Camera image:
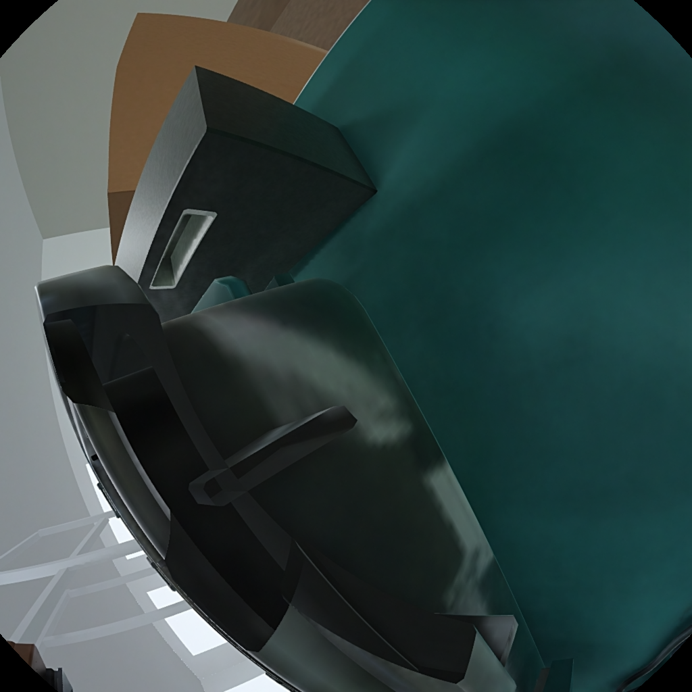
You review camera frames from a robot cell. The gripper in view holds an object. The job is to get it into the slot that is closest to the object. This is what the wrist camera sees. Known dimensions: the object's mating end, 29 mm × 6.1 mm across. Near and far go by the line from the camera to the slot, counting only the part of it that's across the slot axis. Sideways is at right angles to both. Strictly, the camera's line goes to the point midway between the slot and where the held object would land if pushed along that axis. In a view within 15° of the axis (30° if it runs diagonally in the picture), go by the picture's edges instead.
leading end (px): [206, 299]
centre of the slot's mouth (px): [178, 254]
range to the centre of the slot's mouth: 8.6 cm
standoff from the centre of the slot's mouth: 12.7 mm
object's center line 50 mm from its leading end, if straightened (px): [271, 487]
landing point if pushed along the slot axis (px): [197, 260]
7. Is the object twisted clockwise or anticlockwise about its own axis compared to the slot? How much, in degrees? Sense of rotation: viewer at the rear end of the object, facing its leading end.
clockwise, 1°
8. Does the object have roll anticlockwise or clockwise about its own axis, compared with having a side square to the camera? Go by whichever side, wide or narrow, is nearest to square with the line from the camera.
clockwise
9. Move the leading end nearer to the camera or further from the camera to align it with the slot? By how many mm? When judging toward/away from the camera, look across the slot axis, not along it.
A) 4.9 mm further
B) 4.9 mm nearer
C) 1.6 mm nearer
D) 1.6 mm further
B
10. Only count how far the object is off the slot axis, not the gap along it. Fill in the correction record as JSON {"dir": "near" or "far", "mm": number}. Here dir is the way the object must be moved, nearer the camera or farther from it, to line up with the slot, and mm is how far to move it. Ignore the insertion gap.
{"dir": "near", "mm": 4.9}
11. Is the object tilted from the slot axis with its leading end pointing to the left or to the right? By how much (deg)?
left, 10°
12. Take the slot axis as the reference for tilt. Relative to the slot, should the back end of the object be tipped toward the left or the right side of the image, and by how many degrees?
Toward the left side, 10 degrees
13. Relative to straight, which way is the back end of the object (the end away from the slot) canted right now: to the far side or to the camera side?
Far side
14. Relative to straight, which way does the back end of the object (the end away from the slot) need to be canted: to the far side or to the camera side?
Camera side
